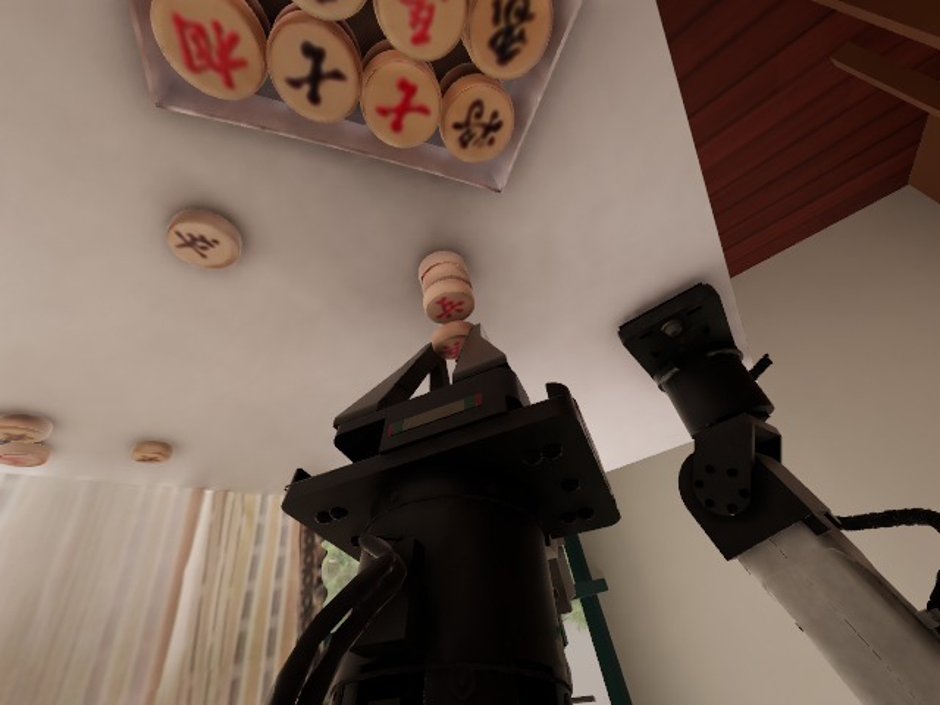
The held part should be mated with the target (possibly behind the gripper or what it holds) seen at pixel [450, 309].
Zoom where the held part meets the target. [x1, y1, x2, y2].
[390, 260, 540, 410]
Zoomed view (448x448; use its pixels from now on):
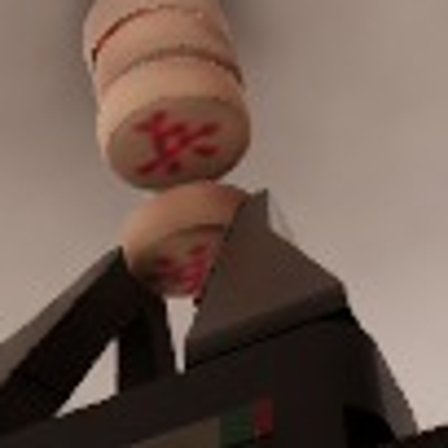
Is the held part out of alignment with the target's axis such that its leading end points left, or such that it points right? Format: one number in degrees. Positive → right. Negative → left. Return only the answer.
-0.1
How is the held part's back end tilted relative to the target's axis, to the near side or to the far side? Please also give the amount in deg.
5.2 degrees to the far side
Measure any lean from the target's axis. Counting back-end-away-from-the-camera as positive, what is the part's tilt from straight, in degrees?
5.2 degrees
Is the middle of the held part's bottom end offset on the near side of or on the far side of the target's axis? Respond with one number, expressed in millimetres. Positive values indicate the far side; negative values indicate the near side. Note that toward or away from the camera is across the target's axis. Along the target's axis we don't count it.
+17.1
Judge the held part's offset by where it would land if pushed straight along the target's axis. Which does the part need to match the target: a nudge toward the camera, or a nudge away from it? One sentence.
It needs a nudge toward the camera.
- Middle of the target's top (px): [179, 149]
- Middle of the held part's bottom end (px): [191, 219]
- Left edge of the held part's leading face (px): [122, 233]
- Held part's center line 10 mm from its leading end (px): [201, 264]
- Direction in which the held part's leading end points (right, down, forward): [-0.19, -0.85, 0.49]
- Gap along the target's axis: 2.3 mm
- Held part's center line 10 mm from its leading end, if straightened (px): [200, 262]
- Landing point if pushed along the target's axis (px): [189, 209]
